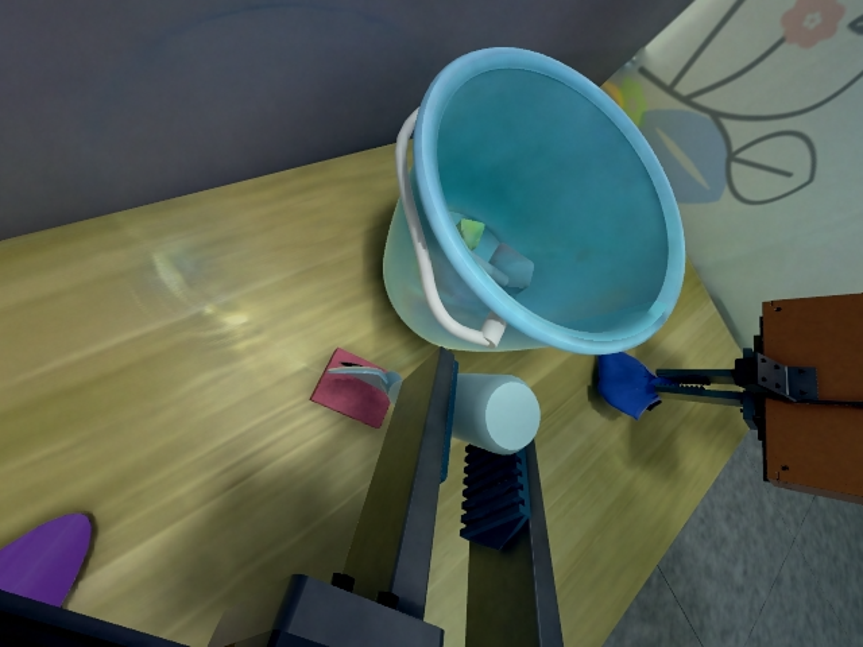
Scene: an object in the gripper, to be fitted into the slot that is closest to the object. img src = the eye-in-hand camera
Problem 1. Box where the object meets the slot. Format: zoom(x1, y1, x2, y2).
zoom(300, 290, 440, 430)
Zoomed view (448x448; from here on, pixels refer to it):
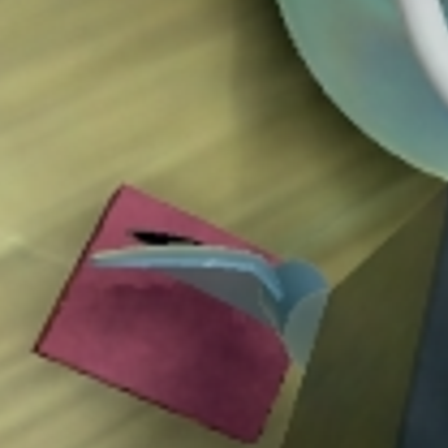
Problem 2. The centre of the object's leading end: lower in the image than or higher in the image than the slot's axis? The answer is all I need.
lower
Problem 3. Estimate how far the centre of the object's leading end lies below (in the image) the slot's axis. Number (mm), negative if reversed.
9.0
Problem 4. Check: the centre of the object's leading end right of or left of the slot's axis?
left
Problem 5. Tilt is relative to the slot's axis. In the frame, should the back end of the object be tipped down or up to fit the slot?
up
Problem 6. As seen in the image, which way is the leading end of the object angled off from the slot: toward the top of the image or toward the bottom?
top
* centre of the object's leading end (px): (201, 287)
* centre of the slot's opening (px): (206, 258)
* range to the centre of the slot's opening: 31.0 cm
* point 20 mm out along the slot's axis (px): (222, 251)
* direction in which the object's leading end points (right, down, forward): [-0.40, 0.13, 0.91]
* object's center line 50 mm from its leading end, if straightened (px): (250, 272)
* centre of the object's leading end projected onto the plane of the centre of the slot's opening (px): (185, 292)
